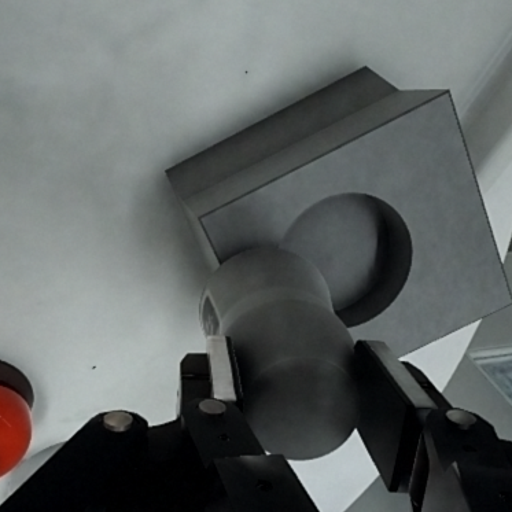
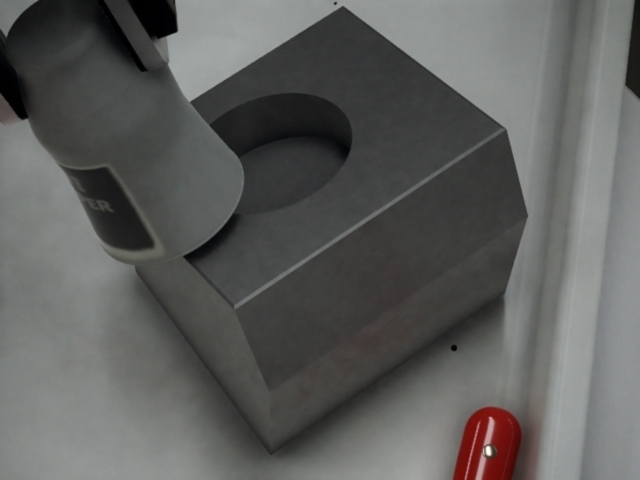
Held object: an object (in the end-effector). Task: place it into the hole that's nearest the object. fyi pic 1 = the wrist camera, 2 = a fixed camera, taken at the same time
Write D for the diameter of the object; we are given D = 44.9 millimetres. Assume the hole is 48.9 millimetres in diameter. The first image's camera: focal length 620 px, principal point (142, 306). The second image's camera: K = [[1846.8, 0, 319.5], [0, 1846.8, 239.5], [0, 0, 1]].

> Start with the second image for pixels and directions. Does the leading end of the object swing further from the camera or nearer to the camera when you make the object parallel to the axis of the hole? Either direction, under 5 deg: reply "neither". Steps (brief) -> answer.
Leading end at (169, 201)
50 mm back along its center line: (87, 78)
If it were straight, that would be at (110, 65)
The difference has a component of 1.6 px nearer to the camera
At about 2.3 px/mm, that's 1.6 / 2.3 = 0.7 mm
Its back end leans asin(0.7 / 50) = 1° that way, so its leading end points further from the camera
Answer: neither

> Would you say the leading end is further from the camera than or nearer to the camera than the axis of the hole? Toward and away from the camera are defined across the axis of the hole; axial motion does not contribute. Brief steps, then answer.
The second image: leading end at (169, 201), hole at (268, 151)
The first image: leading end at (264, 310), hole at (344, 263)
Let g be the gap along the axis, d the offset away from the second image's camera, and s the offset to the right in the second image
s ≈ -30.7 mm
In the second image it looks -3.3 mm out along the axis: 0.76 g + 0.64 d + 0.02 s = -3.3
In the first image it looks -12.3 mm out along the axis: 0.45 g - 0.6 d + 0.66 s = -12.3
Solving: g = 4.7 mm, d = -9.8 mm
Answer: Nearer

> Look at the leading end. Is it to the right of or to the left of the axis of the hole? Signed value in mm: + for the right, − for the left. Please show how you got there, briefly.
Leading end at (169, 201), hole at (268, 151)
Gap along the axis ≈ 4.7 mm
Pushed straight in, it lands at (174, 213)
Its miss has a component of 109.7 px to the left
Scale that way ≈ 3.57 px/mm
Offset = 109.7 / 3.57 = 30.7 mm
Answer: -30.7
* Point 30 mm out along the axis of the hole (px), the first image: (382, 288)
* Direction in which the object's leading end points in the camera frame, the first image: [0.05, -0.35, 0.93]
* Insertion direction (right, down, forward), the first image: [-0.08, -0.32, 0.94]
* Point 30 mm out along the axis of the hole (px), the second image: (238, 72)
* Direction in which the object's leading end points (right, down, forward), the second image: [0.37, 0.62, 0.69]
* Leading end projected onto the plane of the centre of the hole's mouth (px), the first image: (260, 306)
